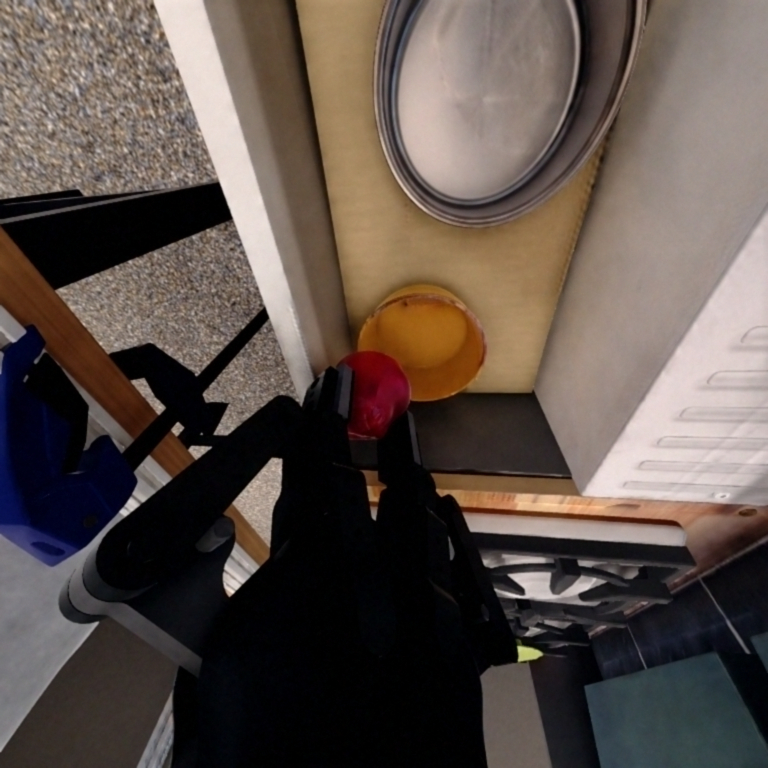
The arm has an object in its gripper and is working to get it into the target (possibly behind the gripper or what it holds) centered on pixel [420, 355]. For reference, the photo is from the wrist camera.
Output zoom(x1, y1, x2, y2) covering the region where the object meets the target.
zoom(200, 210, 540, 550)
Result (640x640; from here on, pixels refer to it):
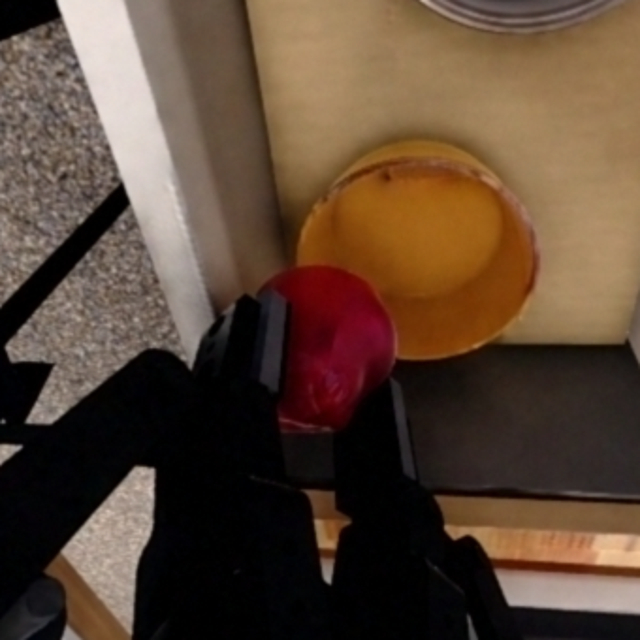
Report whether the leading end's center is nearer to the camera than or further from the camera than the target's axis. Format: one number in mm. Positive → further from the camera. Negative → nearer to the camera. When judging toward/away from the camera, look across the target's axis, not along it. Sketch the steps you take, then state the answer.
Leading end at (320, 322), target at (415, 273)
Gap along the axis ≈ 27.0 mm
Pushed straight in, it lands at (331, 273)
Its miss has a component of 10.0 px further from the camera
Scale that way ≈ 2.39 px/mm
Offset = 10.0 / 2.39 = 4.2 mm
So: 4.2
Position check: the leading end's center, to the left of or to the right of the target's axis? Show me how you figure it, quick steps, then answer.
Leading end at (320, 322), target at (415, 273)
Gap along the axis ≈ 27.0 mm
Pushed straight in, it lands at (331, 273)
Its miss has a component of 83.0 px to the left
Scale that way ≈ 2.89 px/mm
Offset = 83.0 / 2.89 = 28.7 mm
So: left
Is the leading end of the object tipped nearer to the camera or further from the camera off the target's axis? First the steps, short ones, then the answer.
If it were straight, the object would be seen about 41° from end-on
It's seen about 35° from end-on
Its back end leans 41 - 35 = 6° nearer to the camera, so its leading end points further from the camera
So: further
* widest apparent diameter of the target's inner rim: 232 px
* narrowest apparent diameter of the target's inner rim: 192 px
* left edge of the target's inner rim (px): (302, 260)
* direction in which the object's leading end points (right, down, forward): [0.11, -0.57, 0.82]
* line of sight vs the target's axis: 34°
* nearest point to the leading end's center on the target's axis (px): (414, 323)
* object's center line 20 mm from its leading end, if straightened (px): (310, 367)
